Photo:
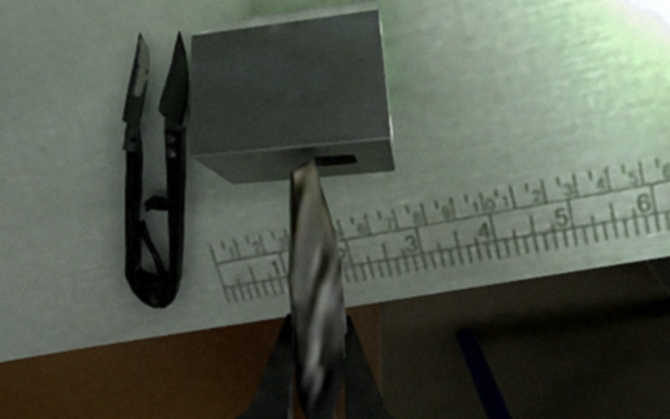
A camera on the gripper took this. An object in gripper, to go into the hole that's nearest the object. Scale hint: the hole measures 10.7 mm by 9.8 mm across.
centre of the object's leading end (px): (307, 158)
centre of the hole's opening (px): (333, 160)
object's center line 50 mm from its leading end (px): (317, 386)
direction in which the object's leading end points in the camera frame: [-0.04, -1.00, 0.08]
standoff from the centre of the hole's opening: 1.1 mm
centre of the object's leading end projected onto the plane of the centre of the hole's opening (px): (307, 154)
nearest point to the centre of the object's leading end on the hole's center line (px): (334, 164)
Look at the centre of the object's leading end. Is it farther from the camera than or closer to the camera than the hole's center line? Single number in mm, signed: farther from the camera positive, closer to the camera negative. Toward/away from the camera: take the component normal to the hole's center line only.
-7.5
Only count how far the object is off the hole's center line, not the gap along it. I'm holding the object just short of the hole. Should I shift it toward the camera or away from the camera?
I should shift it away from the camera.
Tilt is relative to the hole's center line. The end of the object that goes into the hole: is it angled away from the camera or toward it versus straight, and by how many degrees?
Toward the camera, 13.7°
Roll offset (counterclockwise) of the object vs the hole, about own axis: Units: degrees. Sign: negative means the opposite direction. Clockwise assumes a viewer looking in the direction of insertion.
-17.0
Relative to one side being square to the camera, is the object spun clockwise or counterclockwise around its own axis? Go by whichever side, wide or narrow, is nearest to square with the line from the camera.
clockwise
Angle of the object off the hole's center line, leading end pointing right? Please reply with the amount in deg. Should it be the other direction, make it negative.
0.8
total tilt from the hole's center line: 13.8 degrees
